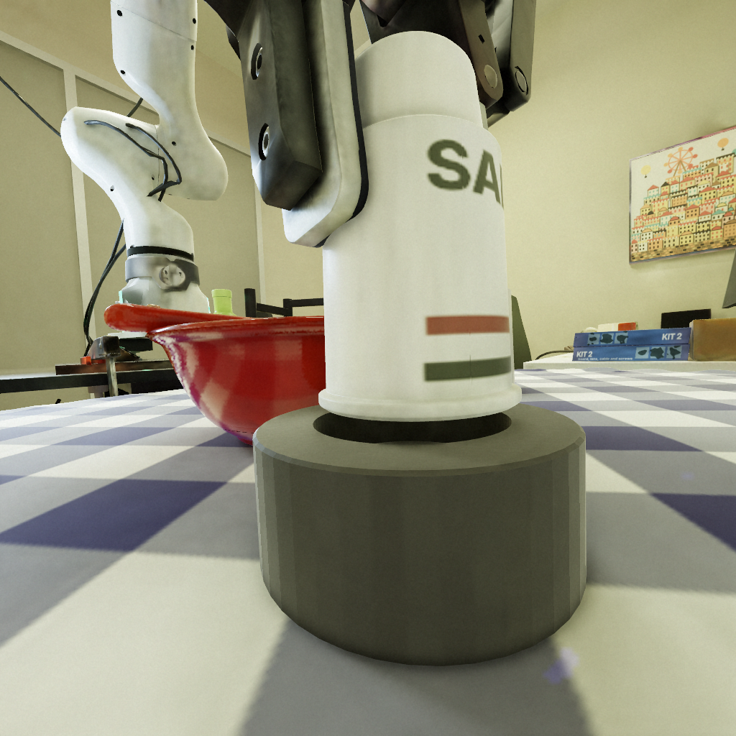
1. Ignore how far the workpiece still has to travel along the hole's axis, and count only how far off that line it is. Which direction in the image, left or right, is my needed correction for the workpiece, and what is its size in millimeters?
Left, 2 mm
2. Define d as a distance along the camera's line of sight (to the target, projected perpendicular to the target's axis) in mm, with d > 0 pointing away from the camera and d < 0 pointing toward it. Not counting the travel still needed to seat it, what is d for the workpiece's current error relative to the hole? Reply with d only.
-2
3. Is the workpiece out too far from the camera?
No
